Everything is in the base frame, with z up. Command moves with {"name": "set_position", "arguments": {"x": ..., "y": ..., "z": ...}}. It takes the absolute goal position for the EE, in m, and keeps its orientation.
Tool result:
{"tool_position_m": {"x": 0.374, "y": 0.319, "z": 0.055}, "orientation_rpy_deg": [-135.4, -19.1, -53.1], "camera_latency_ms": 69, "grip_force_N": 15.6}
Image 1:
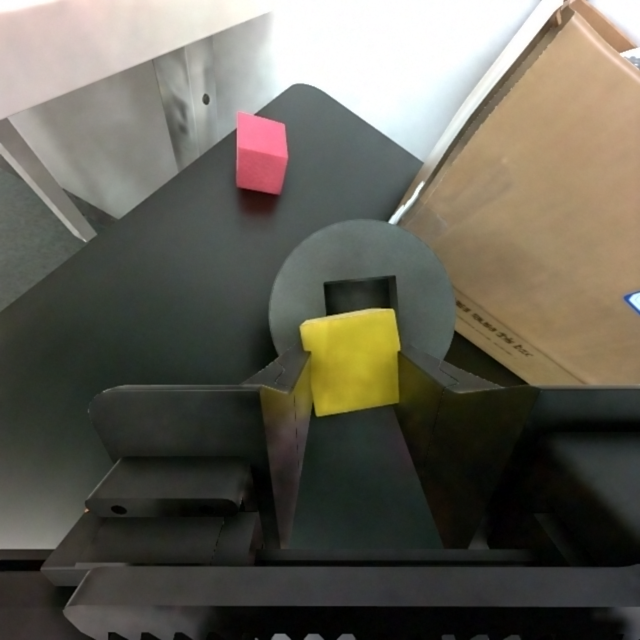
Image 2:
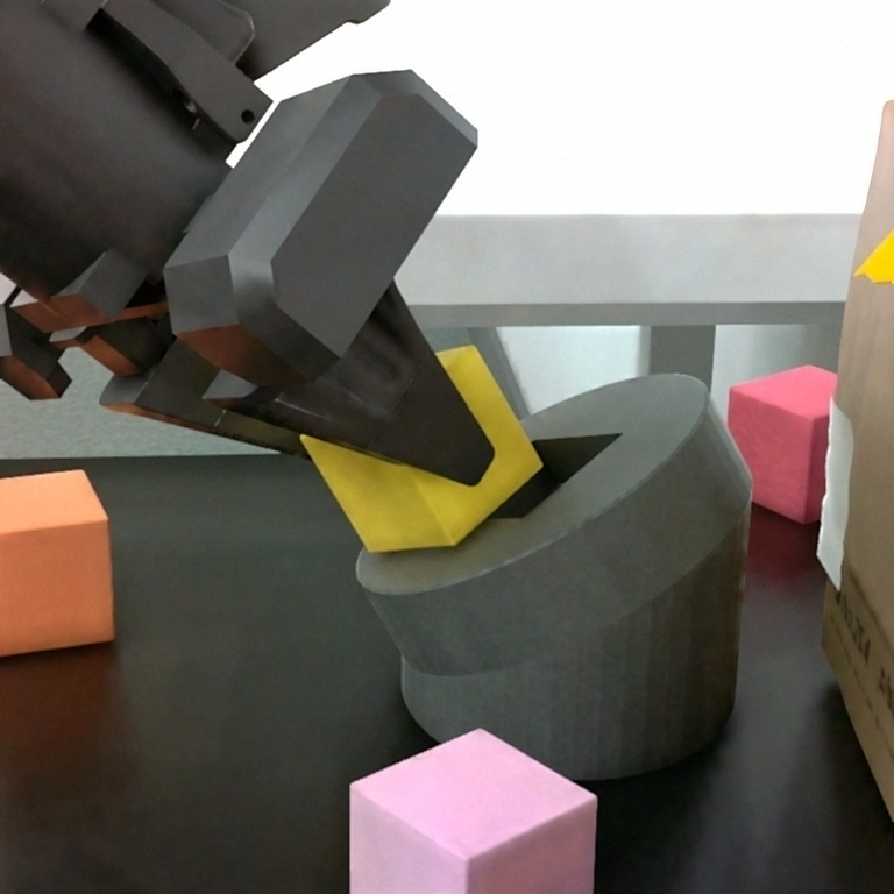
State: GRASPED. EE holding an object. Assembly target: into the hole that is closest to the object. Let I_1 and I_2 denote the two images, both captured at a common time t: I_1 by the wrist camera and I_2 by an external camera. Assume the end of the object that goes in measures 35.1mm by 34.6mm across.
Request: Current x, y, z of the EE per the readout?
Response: {"x": 0.374, "y": 0.319, "z": 0.055}
